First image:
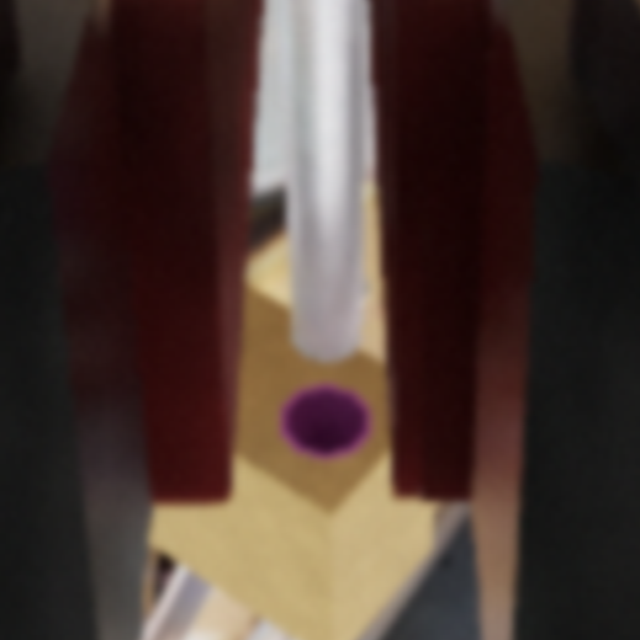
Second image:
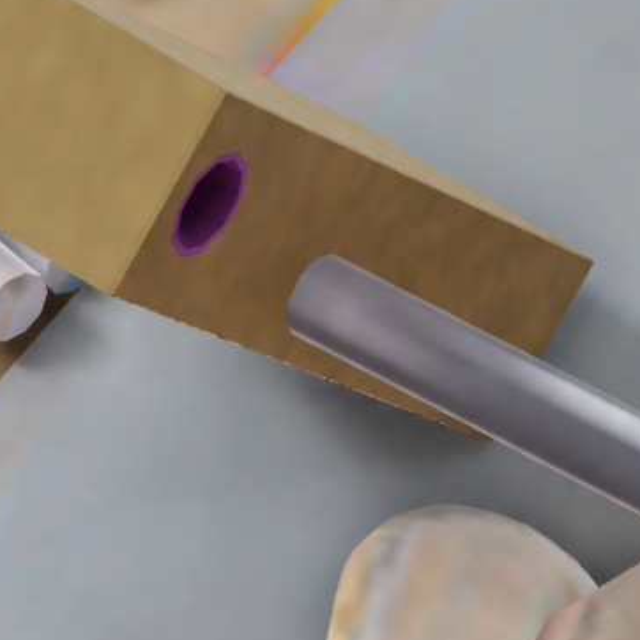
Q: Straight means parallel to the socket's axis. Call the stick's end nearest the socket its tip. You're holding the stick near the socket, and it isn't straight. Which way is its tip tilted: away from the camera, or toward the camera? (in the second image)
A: away
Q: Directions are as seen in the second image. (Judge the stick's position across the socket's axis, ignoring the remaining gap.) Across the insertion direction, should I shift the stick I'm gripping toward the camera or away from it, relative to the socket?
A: I should shift it toward the camera.
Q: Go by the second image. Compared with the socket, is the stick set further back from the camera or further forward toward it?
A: Further back
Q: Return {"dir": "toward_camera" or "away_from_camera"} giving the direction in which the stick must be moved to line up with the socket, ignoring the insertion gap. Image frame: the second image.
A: {"dir": "toward_camera"}
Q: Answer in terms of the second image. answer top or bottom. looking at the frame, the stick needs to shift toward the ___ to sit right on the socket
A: top
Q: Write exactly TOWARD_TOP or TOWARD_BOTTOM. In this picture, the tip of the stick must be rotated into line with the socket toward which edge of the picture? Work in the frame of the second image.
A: TOWARD_TOP
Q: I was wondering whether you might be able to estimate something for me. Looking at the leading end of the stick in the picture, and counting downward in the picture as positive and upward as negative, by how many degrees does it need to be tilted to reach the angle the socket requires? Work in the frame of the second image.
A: -3.0°
